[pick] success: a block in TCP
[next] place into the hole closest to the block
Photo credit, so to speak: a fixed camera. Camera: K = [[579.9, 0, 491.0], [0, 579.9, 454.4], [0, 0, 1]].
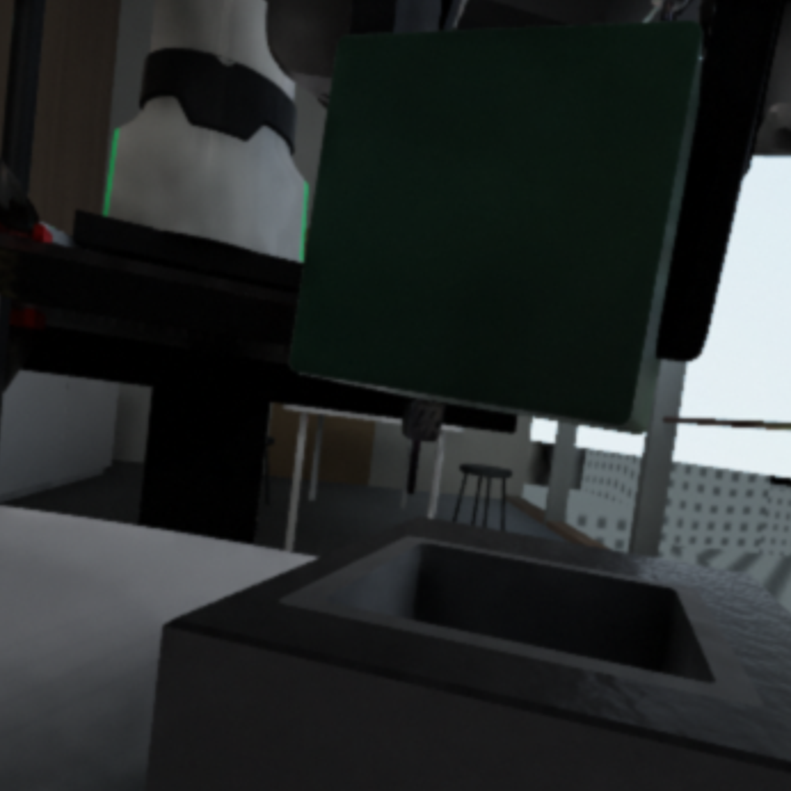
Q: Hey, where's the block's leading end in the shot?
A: [488, 408]

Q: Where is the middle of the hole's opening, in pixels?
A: [528, 593]

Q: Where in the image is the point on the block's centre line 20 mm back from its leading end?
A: [516, 245]

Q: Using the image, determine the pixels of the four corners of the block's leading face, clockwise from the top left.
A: [283, 370], [628, 427], [646, 436], [409, 396]

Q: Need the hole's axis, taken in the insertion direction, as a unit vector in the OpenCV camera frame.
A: [-0.14, 0.99, 0.06]

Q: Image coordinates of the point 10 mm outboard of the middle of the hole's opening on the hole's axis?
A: [539, 521]

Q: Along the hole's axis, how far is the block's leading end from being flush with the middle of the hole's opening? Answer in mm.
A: 24.0 mm

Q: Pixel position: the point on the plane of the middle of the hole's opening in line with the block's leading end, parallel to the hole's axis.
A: [461, 597]

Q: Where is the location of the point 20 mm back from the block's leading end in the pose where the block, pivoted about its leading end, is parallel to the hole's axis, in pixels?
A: [510, 245]

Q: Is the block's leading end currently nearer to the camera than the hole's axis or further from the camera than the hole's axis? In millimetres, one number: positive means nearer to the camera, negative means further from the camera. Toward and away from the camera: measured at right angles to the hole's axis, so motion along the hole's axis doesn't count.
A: +5.9

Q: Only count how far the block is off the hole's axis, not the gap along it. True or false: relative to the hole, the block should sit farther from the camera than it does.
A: True

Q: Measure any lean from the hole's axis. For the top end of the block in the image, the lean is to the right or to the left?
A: right

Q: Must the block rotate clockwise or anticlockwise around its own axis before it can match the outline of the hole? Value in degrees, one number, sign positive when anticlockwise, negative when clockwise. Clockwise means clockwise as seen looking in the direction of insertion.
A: +7

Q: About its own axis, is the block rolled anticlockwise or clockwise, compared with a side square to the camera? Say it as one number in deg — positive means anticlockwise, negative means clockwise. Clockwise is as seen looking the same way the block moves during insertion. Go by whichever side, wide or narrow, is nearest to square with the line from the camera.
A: -19

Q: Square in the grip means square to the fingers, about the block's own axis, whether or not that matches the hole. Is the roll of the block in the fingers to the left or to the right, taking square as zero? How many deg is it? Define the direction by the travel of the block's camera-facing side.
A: 6 degrees left
